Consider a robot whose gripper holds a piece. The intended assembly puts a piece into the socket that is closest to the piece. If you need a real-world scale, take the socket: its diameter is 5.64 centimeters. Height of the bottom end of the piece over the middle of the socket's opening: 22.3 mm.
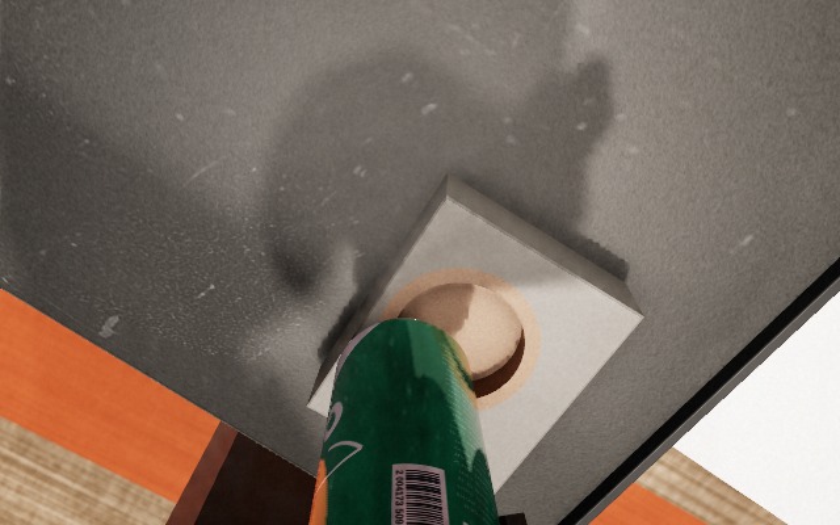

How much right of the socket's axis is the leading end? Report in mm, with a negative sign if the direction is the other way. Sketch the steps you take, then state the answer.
Leading end at (403, 370), socket at (457, 343)
Gap along the axis ≈ 22.3 mm
Pushed straight in, it lands at (406, 342)
Its miss has a component of 51.0 px left
Scale that way ≈ 2.36 px/mm
Offset = 51.0 / 2.36 = 21.6 mm
=> -21.6
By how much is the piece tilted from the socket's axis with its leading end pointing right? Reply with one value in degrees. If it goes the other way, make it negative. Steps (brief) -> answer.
Leading end at (403, 370)
50 mm back along its center line: (403, 445)
If it were straight, that would be at (392, 448)
The difference has a component of 10.8 px right
At about 3.04 px/mm, that's 10.8 / 3.04 = 3.6 mm
Its tail end leans asin(3.6 / 50) = 4° that way, so its leading end points left
=> -4
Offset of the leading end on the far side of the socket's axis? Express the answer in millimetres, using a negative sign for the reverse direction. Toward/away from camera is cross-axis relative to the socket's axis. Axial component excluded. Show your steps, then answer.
Leading end at (403, 370), socket at (457, 343)
Gap along the axis ≈ 22.3 mm
Pushed straight in, it lands at (406, 342)
Its miss has a component of 2.3 px away from the camera
Scale that way ≈ 2.08 px/mm
Offset = 2.3 / 2.08 = 1.1 mm
=> 1.1
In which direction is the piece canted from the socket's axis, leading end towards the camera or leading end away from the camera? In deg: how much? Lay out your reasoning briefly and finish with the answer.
If it were straight, the piece would be seen about 31° from end-on
It's seen about 29° from end-on
Its tail end leans 31 - 29 = 2° towards the camera, so its leading end points away from the camera
=> Away, 2°
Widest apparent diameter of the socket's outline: 133 px
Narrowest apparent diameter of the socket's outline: 117 px
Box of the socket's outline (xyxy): [391, 282, 524, 400]
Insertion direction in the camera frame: [0.05, -0.37, 0.93]
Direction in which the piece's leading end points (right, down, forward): [-0.03, -0.35, 0.93]
